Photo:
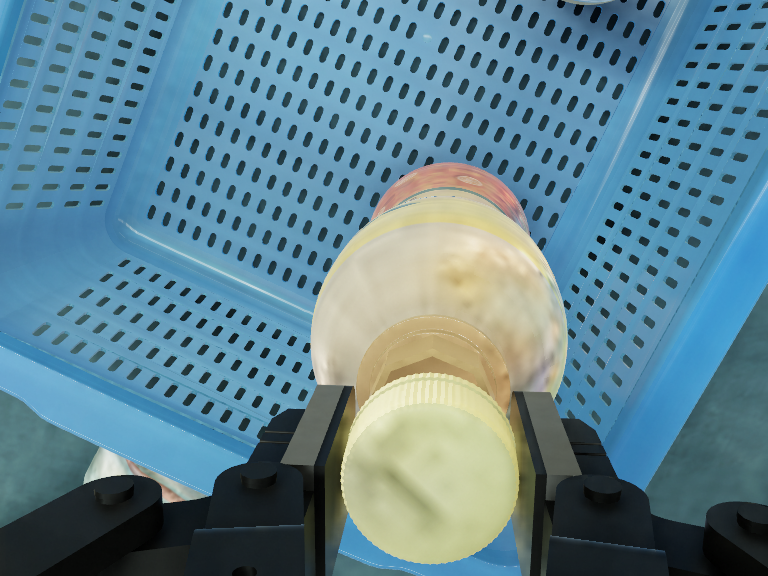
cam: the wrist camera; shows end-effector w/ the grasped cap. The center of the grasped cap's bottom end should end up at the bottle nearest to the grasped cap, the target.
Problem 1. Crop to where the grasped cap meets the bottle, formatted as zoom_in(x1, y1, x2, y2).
zoom_in(240, 256, 560, 576)
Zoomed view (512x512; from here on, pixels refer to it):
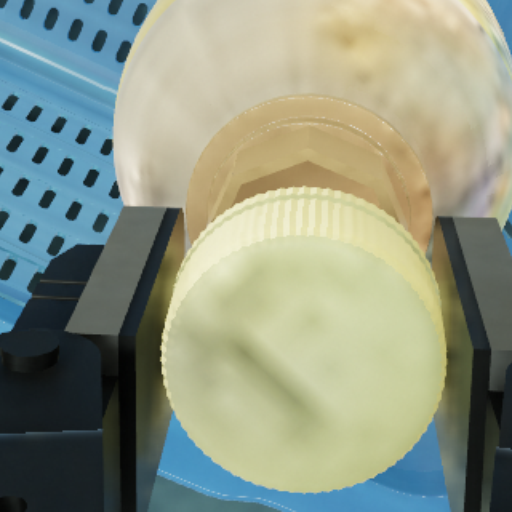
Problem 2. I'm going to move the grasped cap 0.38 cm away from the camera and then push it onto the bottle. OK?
Not yet. That move goes the wrong way. Shift the grasped cap 0.38 cm towards the camera. Then push it straight on.
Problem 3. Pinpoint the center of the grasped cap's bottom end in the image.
[305, 314]
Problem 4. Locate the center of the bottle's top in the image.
[305, 249]
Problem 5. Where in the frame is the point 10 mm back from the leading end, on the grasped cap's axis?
[304, 352]
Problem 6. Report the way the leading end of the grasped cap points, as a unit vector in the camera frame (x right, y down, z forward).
[0.07, -0.20, 0.98]
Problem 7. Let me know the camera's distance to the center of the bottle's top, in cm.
16.0 cm
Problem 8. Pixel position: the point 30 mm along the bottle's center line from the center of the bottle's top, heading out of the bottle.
[298, 360]
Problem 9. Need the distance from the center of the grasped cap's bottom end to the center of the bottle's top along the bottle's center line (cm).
1.03 cm
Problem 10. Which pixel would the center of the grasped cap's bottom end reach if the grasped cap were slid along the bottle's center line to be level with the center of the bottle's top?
[307, 279]
